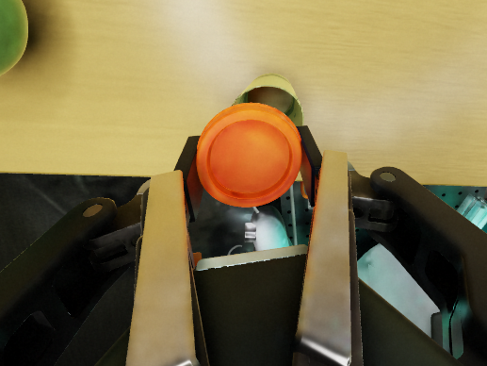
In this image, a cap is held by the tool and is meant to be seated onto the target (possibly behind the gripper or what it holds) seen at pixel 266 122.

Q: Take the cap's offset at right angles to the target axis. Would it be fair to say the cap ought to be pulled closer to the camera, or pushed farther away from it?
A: pulled
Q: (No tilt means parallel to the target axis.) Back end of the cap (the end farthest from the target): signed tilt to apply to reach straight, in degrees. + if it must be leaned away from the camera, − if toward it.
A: 6°
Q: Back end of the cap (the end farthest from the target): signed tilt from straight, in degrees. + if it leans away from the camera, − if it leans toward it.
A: -6°
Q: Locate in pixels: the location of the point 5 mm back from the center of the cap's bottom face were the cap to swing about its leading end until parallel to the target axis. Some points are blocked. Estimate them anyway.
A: (249, 159)
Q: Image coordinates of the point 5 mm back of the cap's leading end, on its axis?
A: (249, 158)
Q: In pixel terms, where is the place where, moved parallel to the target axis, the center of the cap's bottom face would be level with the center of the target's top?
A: (251, 131)
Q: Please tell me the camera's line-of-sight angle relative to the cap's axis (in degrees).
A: 27
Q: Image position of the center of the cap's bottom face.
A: (249, 153)
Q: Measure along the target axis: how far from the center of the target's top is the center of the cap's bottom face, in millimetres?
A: 23.9 mm
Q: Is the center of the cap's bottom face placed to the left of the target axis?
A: yes
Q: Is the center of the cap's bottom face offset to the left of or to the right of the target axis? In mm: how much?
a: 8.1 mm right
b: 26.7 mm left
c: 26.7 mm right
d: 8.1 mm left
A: d
